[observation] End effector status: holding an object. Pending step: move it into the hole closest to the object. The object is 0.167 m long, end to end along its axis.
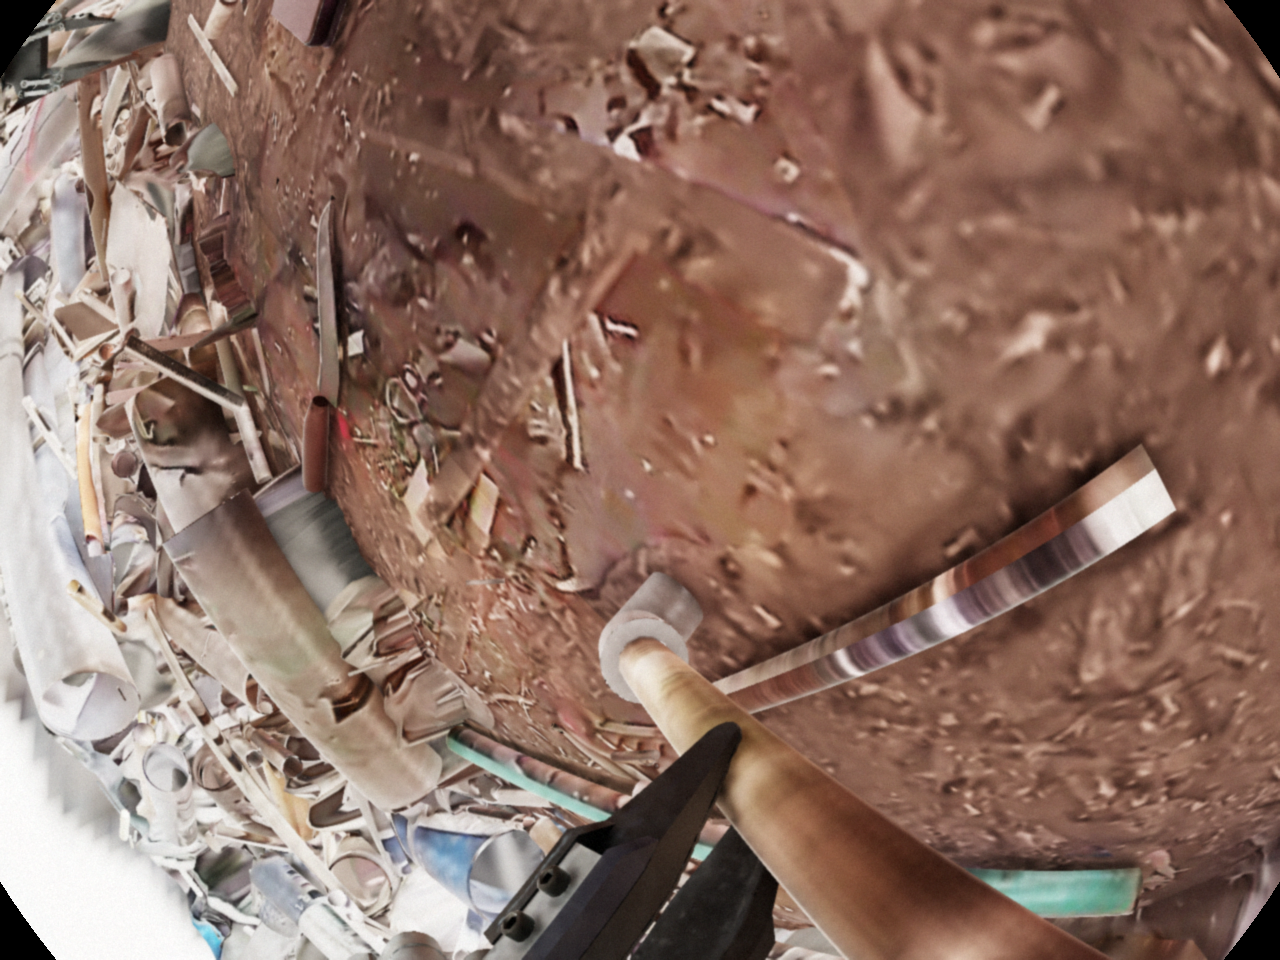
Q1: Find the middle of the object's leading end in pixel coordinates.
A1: [644, 662]
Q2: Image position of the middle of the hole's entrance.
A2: [645, 661]
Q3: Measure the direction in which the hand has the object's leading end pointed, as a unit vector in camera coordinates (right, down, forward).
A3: [-0.23, 0.07, 0.97]
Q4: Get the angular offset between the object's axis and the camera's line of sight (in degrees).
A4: 21
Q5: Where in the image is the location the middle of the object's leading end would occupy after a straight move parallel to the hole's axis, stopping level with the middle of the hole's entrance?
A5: [641, 656]
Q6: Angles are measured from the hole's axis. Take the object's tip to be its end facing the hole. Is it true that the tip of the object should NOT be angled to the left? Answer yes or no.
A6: yes
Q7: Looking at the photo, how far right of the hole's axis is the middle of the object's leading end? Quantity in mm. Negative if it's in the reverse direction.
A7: -1.5
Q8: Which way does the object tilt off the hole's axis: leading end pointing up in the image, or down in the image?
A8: Up
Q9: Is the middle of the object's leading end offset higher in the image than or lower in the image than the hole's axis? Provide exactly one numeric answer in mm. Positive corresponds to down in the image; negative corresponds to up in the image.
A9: -1.8
